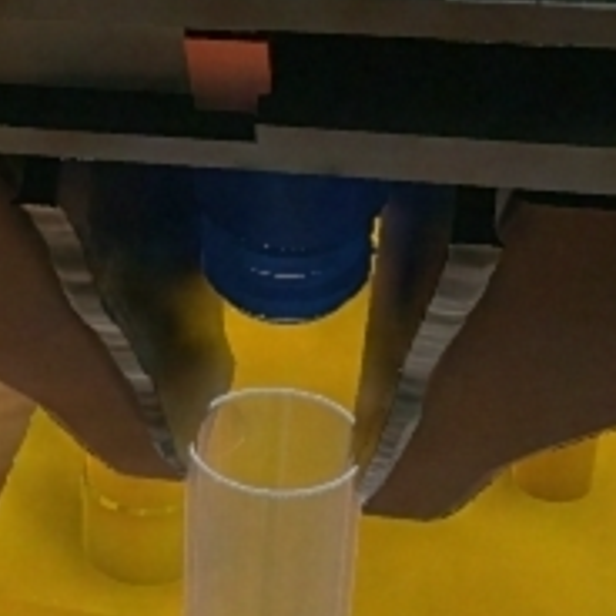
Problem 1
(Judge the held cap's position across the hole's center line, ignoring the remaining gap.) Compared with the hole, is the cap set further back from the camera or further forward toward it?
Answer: Further back

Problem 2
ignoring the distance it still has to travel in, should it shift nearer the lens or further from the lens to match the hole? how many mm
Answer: nearer the lens, 3 mm

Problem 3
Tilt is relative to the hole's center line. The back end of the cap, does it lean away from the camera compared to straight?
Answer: No

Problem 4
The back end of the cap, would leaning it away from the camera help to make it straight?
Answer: Yes
